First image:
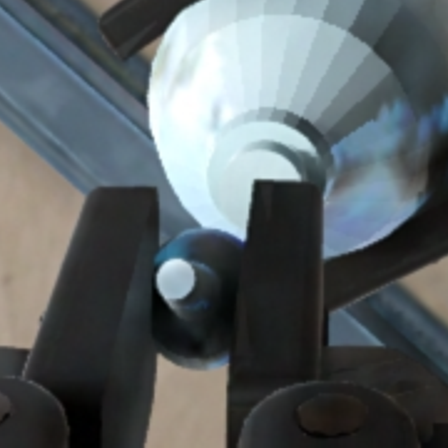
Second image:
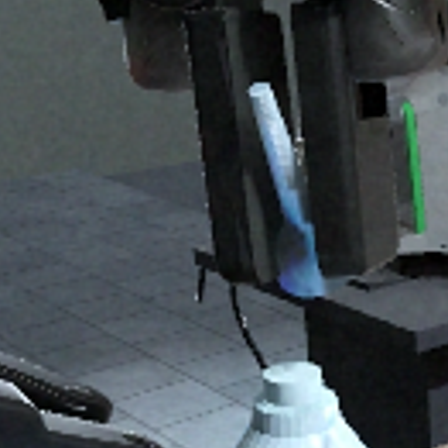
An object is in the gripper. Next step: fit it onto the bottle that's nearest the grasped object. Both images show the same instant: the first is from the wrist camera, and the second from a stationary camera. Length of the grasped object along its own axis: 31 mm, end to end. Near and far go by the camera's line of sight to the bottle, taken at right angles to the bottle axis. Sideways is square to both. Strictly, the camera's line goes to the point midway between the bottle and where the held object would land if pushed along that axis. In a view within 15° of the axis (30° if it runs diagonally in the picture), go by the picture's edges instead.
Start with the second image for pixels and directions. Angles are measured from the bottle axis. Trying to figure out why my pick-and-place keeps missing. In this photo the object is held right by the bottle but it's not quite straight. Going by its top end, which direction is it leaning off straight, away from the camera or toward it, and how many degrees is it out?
Toward the camera, 21.9°

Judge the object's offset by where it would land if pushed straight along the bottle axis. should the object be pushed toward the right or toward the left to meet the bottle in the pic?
toward the left

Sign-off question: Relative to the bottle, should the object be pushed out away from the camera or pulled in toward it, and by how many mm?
In toward the camera, 4.2 mm

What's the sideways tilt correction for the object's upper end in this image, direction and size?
Right, 11.3°

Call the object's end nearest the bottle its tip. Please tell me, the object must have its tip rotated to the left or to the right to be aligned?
To the left.

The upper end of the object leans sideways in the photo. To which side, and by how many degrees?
Left, 11.3°
